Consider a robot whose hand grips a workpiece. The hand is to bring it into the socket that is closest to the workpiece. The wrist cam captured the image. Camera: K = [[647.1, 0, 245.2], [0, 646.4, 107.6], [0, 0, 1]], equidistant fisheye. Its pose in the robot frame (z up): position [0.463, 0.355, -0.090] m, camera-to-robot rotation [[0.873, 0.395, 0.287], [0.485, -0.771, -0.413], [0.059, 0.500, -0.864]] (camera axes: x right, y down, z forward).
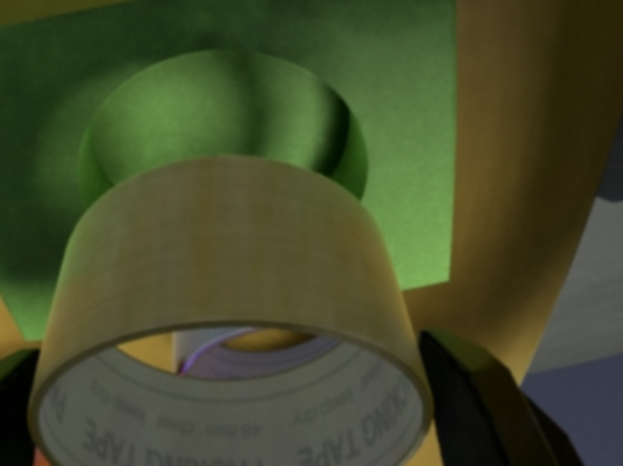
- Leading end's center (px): (227, 288)
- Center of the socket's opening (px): (223, 183)
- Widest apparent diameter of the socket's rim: 291 px
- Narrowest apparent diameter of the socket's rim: 234 px
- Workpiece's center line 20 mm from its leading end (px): (228, 352)
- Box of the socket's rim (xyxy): [78, 49, 367, 285]
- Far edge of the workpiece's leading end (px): (232, 383)
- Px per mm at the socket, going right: 3.6
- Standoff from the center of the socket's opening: 34 mm
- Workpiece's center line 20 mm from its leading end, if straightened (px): (230, 352)
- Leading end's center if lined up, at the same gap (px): (228, 268)
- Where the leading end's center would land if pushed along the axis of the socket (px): (222, 203)
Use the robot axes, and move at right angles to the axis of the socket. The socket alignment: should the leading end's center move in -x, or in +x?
-x
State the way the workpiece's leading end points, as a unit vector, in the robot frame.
[0.02, 0.01, -1.00]
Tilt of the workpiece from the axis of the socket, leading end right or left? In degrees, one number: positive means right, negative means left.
+1
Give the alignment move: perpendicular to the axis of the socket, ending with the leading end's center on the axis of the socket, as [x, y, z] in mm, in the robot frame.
[-3.2, 6.4, 0.0]
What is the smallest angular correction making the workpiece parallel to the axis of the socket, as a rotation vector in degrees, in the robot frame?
[0, 1, 0]
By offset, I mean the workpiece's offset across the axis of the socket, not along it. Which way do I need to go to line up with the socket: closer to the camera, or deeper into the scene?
Closer to the camera.
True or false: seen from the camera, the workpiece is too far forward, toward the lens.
False
